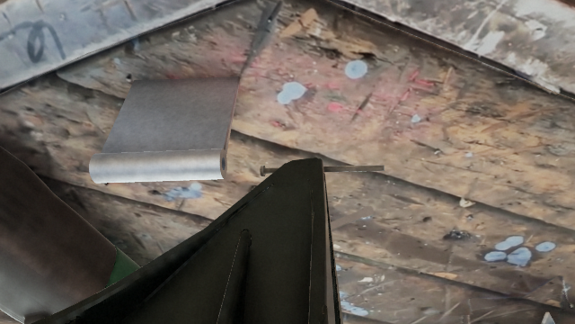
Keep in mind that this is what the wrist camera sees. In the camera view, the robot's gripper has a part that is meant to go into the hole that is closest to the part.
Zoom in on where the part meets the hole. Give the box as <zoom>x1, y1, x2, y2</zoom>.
<zoom>180, 100, 370, 290</zoom>
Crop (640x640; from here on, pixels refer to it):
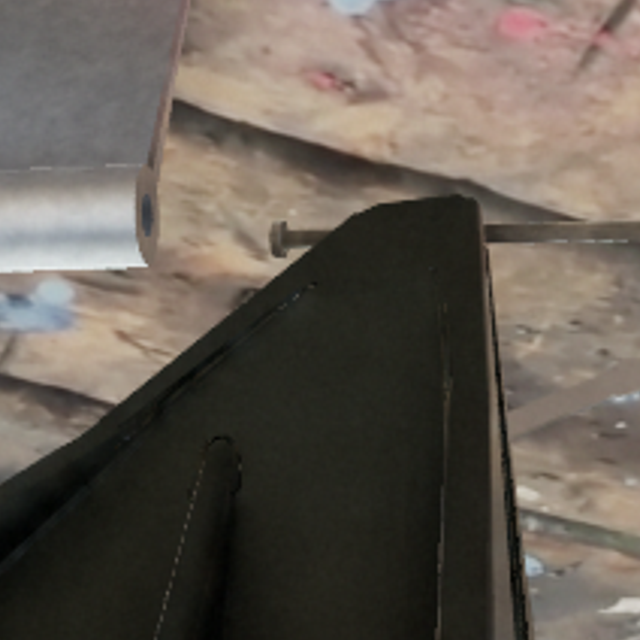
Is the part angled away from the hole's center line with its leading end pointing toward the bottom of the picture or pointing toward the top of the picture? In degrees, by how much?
0°
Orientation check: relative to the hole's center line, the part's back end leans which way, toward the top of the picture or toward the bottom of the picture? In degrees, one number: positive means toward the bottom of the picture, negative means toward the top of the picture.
0
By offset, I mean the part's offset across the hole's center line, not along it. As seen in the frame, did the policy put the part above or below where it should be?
Below
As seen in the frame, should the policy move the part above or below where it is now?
Above
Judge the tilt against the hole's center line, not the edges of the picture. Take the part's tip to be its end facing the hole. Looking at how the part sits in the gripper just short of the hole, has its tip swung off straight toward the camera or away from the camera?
Its tip has swung 7° away from the camera.
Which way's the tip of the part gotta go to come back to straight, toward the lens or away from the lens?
Toward
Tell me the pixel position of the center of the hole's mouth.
[147, 215]
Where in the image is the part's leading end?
[274, 239]
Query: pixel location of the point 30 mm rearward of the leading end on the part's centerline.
[566, 232]
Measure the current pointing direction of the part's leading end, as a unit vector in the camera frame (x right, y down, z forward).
[-0.97, 0.03, 0.23]
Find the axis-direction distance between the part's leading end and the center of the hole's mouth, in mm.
14.1 mm
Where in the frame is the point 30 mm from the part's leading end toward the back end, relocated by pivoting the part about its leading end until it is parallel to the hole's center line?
[568, 229]
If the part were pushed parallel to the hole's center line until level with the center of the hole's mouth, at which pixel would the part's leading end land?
[141, 244]
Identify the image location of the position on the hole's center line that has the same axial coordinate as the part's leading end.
[278, 210]
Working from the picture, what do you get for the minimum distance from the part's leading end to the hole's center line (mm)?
4.2 mm
